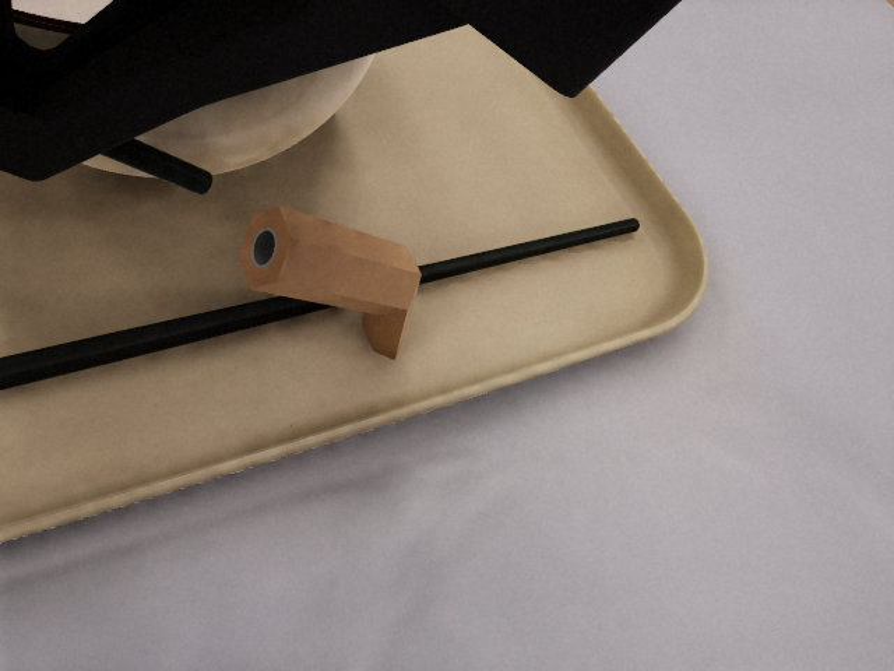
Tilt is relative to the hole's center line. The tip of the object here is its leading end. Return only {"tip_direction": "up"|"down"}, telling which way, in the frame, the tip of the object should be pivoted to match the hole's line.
{"tip_direction": "up"}
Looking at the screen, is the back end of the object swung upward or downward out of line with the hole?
upward
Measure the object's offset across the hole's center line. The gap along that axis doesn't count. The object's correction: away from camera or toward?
Away from the camera.
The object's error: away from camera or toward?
Toward the camera.
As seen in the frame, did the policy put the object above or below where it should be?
Above
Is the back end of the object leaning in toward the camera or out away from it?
away
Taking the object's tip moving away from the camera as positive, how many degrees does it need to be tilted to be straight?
10°
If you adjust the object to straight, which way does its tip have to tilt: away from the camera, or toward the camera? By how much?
Away from the camera, 10 degrees
